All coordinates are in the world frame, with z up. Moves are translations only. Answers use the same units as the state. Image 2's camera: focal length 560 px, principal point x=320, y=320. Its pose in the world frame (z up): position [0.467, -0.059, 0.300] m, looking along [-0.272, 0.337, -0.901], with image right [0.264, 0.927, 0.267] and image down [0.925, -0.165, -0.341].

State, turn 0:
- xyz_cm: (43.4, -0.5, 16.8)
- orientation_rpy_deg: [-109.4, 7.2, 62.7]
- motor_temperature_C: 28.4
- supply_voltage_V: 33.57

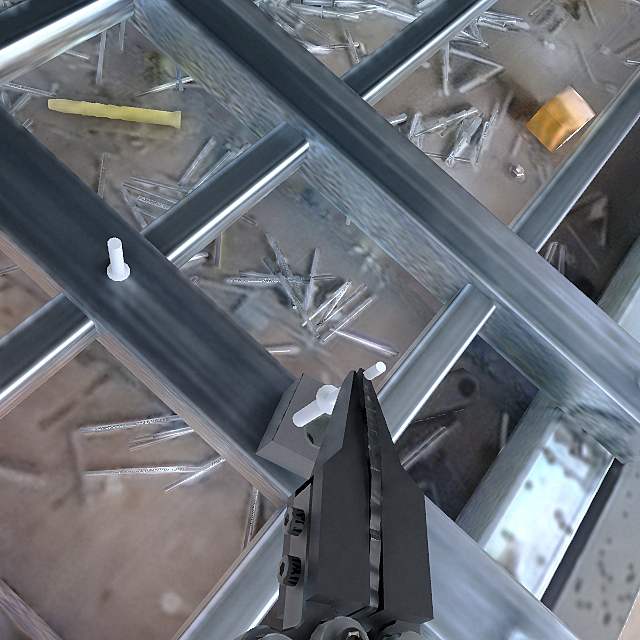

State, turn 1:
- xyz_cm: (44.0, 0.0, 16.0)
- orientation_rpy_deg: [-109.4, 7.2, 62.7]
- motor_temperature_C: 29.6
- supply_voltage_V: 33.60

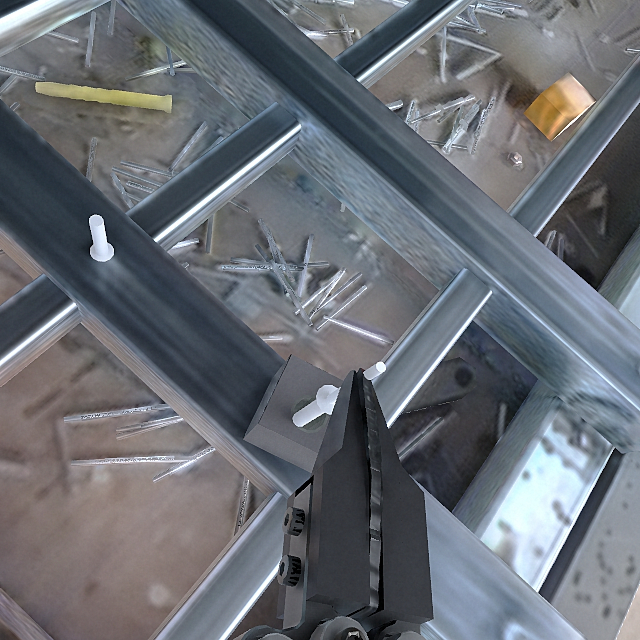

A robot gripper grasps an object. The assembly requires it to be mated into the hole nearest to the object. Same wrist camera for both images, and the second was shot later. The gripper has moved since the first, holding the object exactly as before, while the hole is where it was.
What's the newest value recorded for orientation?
[-109.4, 7.2, 62.7]

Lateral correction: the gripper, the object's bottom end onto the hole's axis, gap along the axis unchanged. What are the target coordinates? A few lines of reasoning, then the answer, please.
Now at (44.0, 0.0, 16.0)
Move by (-0.1, 0.4, 0.0)
x: 44.0 - 0.1 = 43.9
y: 0.0 + 0.4 = 0.4
z: 16.0 + 0.0 = 16.0
So: (43.9, 0.4, 16.0)

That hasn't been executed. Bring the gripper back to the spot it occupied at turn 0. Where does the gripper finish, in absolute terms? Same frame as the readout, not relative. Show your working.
Now at (44.0, 0.0, 16.0)
Move by (-0.6, -0.5, 0.8)
x: 44.0 - 0.6 = 43.4
y: 0.0 - 0.5 = -0.5
z: 16.0 + 0.8 = 16.8
So: (43.4, -0.5, 16.8)
